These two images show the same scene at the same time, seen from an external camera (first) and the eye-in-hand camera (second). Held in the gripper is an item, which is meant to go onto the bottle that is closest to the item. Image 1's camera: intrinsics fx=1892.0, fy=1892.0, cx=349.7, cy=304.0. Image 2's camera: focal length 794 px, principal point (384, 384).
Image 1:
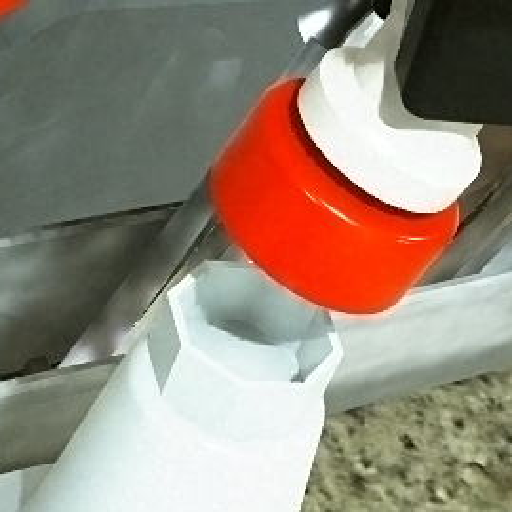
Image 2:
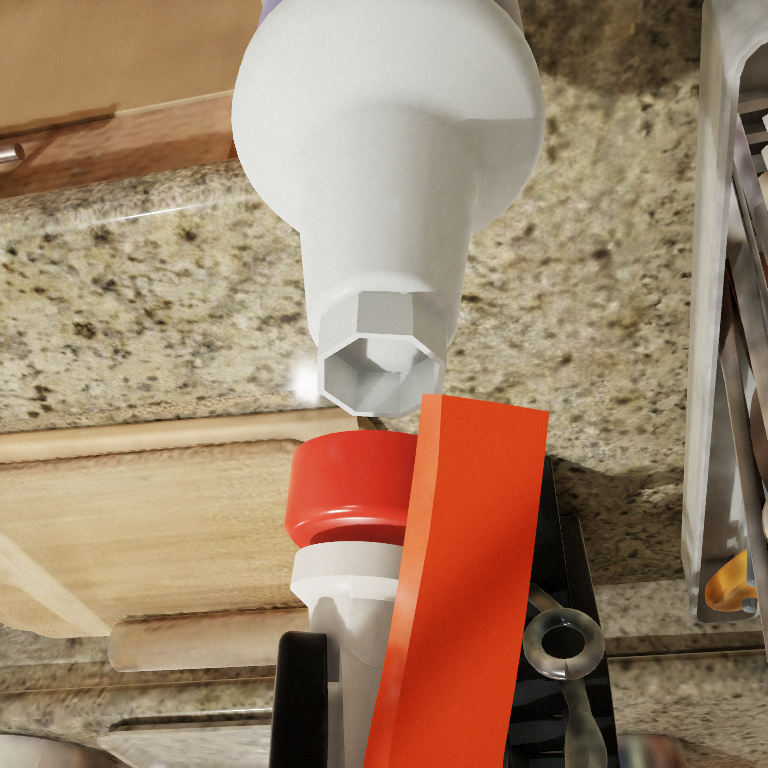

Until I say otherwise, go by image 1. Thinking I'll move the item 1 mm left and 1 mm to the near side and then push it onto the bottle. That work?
No. Tilt the item's tail end 11° left and 5° to the near side, pivoting on its leading end. Then make that move, and slide it straight on.
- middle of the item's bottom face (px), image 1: (311, 225)
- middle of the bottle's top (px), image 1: (255, 323)
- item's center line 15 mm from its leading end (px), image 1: (368, 153)
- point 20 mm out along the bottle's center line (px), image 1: (299, 227)
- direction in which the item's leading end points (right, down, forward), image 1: [-0.53, 0.64, 0.56]
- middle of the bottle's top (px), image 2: (380, 377)
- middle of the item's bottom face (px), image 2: (379, 466)
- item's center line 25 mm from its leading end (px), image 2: (371, 601)
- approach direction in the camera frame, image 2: [0.02, -0.76, 0.65]
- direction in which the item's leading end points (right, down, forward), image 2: [0.05, -0.88, 0.47]
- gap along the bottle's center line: 20 mm
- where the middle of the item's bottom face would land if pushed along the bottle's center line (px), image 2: (382, 384)
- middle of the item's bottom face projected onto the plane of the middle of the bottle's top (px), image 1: (267, 322)
